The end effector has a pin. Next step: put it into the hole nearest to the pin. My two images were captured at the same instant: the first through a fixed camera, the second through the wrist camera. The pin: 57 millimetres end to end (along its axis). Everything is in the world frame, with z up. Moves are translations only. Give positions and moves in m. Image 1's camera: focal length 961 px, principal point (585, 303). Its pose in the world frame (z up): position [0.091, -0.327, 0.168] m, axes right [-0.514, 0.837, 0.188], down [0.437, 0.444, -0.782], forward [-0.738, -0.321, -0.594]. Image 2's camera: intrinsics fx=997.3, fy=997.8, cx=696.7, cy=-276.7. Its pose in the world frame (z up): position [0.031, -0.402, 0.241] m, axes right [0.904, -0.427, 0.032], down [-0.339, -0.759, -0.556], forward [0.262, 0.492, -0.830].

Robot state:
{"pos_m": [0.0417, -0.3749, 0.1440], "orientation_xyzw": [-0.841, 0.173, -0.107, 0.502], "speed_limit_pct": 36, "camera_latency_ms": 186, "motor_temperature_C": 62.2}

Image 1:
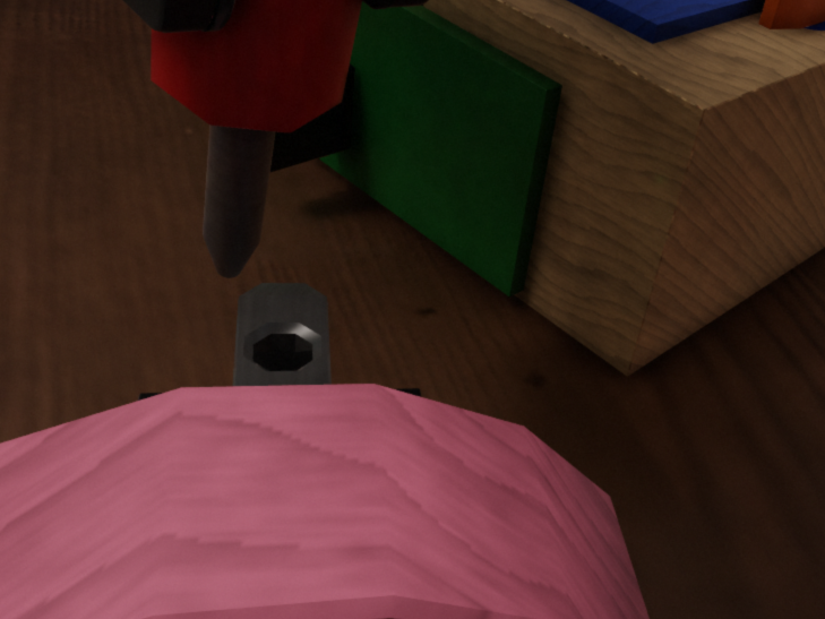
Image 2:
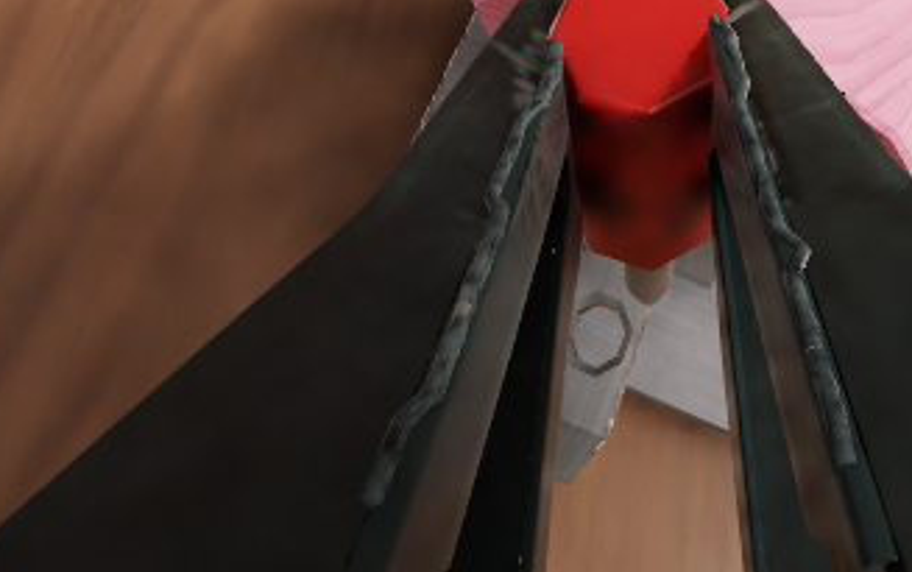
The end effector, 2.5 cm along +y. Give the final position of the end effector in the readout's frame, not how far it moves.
[0.0417, -0.3499, 0.1440]

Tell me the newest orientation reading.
[-0.841, 0.173, -0.107, 0.502]

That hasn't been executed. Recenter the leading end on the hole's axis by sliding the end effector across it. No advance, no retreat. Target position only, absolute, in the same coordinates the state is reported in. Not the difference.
[0.0340, -0.3748, 0.1440]
